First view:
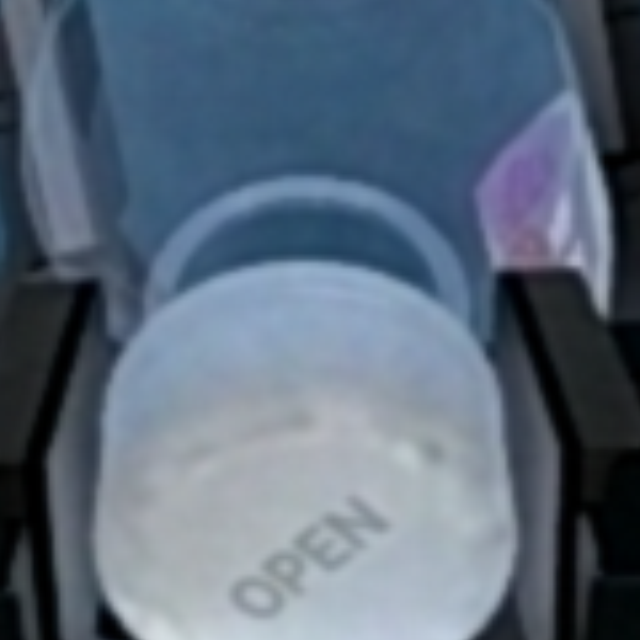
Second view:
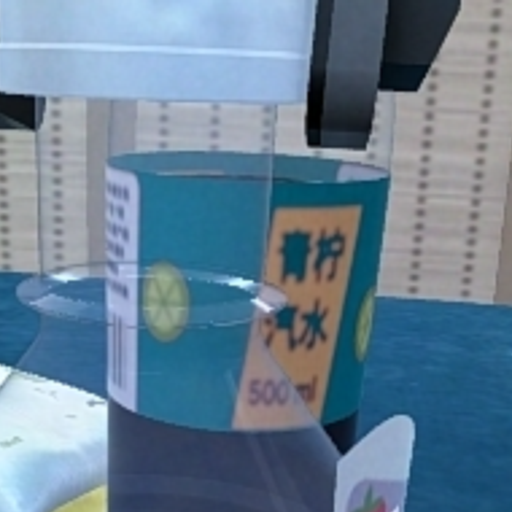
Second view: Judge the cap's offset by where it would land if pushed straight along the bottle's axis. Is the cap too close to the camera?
No.
